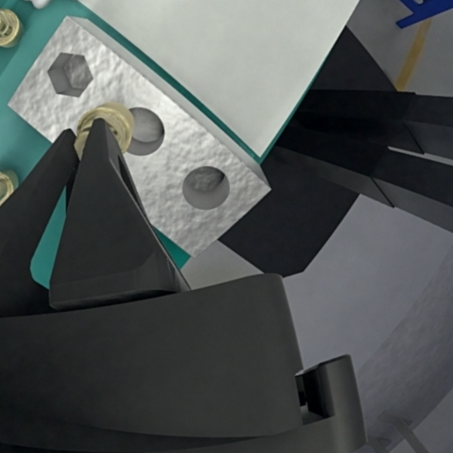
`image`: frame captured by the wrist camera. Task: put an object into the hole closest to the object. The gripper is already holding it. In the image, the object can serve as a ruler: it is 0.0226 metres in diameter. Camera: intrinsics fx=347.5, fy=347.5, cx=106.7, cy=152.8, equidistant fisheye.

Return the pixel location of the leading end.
[112, 123]

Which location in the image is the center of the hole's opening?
[139, 131]

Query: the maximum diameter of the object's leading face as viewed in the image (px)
44

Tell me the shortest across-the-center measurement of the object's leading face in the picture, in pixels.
41

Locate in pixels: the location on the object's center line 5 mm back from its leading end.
[110, 126]

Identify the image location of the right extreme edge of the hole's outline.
[164, 133]

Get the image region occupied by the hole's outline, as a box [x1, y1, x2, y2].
[114, 107, 164, 156]

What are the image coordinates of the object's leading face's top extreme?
[112, 101]

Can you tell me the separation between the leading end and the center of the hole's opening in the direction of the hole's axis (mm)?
10

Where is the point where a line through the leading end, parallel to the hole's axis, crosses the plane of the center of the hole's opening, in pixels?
[117, 118]

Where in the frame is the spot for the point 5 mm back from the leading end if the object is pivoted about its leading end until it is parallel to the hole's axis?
[110, 125]

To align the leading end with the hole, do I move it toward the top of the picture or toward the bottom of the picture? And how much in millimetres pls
6 mm down
